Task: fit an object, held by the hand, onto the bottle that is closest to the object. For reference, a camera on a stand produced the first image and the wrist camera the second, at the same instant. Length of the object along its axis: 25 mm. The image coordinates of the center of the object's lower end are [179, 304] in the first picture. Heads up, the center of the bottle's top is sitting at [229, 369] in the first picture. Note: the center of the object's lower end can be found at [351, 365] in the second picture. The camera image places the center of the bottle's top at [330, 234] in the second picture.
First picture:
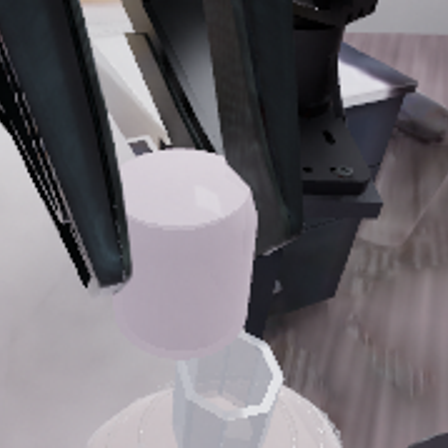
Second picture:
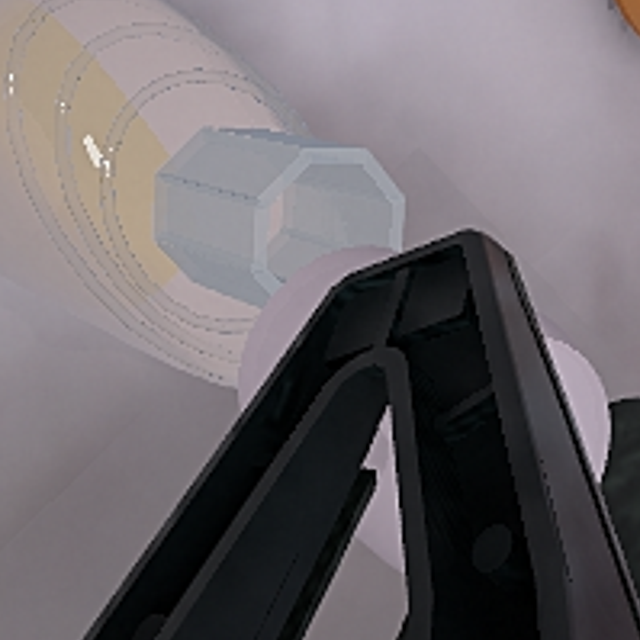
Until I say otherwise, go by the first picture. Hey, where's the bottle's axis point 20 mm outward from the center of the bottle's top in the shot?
[244, 282]
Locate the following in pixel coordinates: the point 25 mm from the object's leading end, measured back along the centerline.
[178, 170]
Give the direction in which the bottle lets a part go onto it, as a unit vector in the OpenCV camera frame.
[0.00, 0.80, 0.60]
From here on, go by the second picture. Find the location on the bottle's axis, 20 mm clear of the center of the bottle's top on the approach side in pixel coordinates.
[466, 272]
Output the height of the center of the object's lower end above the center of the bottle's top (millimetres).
7.1 mm
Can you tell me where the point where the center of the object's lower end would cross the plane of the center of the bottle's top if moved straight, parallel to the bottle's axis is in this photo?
[308, 347]
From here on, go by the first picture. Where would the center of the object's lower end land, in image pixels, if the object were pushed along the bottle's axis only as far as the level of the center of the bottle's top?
[177, 332]
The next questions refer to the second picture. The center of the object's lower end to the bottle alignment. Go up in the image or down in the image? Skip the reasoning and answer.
Up
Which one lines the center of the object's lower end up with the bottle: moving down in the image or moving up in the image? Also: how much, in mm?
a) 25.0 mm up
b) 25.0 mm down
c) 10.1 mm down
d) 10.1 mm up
d
